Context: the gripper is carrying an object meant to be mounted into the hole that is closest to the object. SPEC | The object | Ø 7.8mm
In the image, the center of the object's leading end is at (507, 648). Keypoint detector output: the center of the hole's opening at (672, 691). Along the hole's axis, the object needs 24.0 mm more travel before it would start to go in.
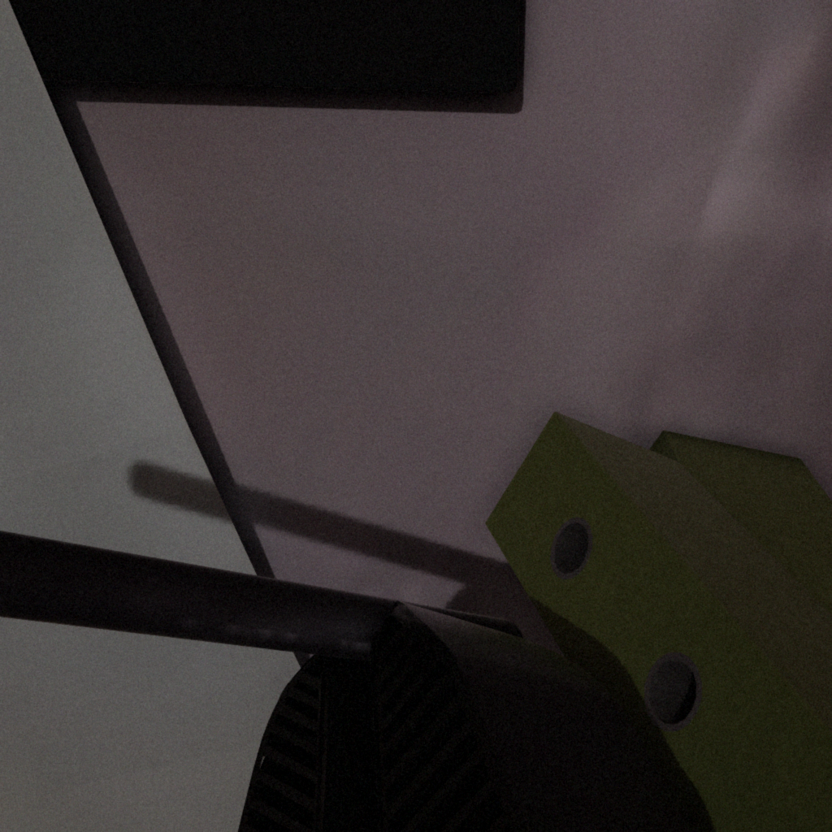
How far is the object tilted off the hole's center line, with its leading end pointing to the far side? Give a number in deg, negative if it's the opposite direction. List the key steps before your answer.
If it were straight, the object would be seen about 54° from end-on
It's seen about 43° from end-on
Its back end leans 54 - 43 = 11° to the near side, so its leading end points to the far side
Answer: 11

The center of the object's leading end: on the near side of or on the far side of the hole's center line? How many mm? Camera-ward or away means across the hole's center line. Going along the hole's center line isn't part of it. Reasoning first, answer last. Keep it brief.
Leading end at (507, 648), hole at (672, 691)
Gap along the axis ≈ 24.0 mm
Pushed straight in, it lands at (632, 680)
Its miss has a component of 41.4 px to the far side
Scale that way ≈ 4.86 px/mm
Offset = 41.4 / 4.86 = 8.5 mm
Answer: Far side, 8.5 mm

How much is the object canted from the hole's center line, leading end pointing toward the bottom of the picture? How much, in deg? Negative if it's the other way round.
-4

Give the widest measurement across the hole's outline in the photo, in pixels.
66 px

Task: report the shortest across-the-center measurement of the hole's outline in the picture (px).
47 px

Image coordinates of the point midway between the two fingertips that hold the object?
(429, 634)

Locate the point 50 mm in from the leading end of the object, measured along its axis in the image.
(194, 602)

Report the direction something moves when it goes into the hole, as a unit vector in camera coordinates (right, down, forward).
[0.84, 0.31, 0.44]

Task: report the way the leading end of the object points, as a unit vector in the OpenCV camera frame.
[0.74, 0.25, 0.62]

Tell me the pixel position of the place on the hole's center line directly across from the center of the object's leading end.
(543, 658)

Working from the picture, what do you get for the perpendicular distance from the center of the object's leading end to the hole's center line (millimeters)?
8.5 mm
